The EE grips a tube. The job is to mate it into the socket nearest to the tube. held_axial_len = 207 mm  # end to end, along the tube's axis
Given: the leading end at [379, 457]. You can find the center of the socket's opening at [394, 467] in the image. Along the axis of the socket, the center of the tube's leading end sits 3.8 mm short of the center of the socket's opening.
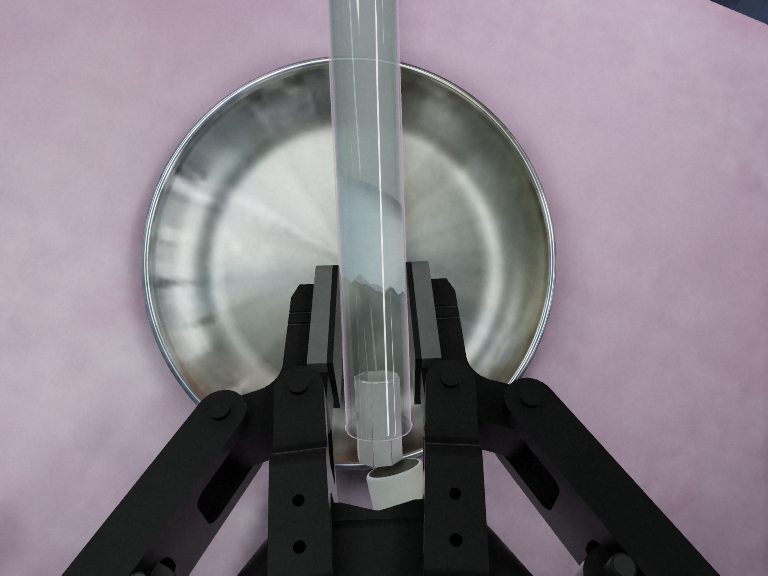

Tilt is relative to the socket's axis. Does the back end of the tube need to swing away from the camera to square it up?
Yes

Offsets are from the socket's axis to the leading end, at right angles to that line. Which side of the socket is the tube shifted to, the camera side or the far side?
The far side, 2.6 mm.

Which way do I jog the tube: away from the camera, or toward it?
toward

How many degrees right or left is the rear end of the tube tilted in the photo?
12° right.
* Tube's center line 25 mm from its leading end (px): [376, 380]
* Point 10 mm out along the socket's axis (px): [385, 436]
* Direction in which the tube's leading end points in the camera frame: [0.04, 0.99, 0.14]
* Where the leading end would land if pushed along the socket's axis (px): [383, 468]
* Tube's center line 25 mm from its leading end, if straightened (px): [359, 379]
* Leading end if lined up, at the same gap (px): [390, 456]
